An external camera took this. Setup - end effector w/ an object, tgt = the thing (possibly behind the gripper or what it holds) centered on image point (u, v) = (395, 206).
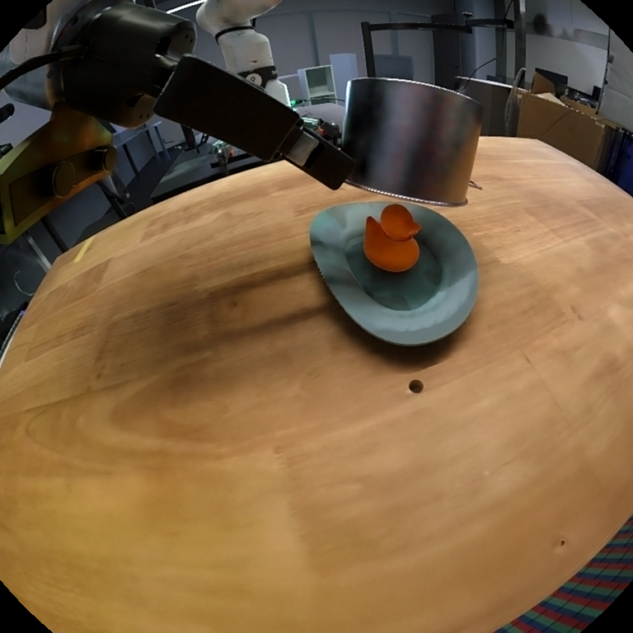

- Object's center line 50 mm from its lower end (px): x=412, y=116
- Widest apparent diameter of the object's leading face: 136 px
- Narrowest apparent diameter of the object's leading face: 26 px
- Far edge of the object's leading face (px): x=399, y=173
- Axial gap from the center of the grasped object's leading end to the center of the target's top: 13 mm
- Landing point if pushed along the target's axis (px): x=401, y=200
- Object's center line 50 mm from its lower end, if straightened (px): x=400, y=116
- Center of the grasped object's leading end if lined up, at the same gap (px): x=396, y=190
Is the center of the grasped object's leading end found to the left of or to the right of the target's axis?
Right
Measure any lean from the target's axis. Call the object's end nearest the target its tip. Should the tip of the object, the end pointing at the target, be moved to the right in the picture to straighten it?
Yes
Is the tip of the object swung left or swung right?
It's swung left.
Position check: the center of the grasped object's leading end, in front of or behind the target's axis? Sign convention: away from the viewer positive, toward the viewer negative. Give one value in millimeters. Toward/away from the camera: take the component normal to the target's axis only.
+11
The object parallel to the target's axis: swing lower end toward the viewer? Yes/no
No
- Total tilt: 15°
